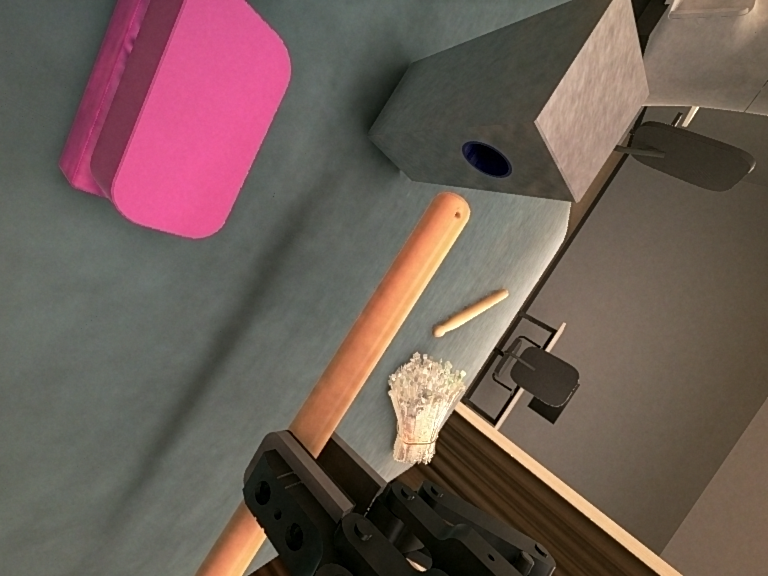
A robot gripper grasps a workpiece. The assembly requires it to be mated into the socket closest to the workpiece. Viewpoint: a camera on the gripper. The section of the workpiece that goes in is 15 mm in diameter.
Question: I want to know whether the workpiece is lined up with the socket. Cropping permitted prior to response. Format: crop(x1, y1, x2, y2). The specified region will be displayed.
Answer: crop(330, 60, 610, 340)
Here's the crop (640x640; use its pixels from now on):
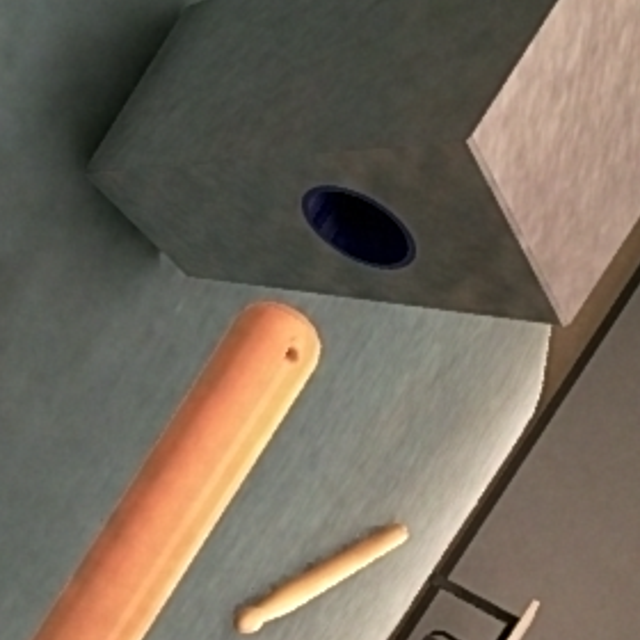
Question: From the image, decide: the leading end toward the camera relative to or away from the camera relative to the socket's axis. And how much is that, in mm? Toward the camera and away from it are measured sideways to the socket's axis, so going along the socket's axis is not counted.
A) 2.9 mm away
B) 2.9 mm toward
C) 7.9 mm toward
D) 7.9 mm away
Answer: C
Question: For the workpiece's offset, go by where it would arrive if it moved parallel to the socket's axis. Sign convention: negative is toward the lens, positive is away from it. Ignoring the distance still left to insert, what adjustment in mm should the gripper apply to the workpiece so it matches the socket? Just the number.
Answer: 7.9
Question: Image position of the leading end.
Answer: (292, 314)
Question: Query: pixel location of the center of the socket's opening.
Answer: (357, 229)
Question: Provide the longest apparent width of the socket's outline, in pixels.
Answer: 111 px
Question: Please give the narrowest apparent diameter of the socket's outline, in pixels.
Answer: 55 px
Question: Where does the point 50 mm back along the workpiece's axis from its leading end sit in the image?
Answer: (125, 578)
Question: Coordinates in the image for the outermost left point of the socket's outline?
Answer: (309, 201)
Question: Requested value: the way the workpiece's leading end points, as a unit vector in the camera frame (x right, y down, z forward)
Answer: [0.53, -0.84, -0.02]
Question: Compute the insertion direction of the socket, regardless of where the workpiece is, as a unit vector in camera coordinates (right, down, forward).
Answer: [0.54, -0.84, -0.03]
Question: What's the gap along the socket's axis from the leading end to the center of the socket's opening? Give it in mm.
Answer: 20.6 mm
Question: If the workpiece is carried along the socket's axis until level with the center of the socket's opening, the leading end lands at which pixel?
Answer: (362, 204)
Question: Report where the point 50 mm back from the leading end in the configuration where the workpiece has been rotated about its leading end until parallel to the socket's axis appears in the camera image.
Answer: (124, 577)
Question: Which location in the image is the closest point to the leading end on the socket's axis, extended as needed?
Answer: (291, 332)
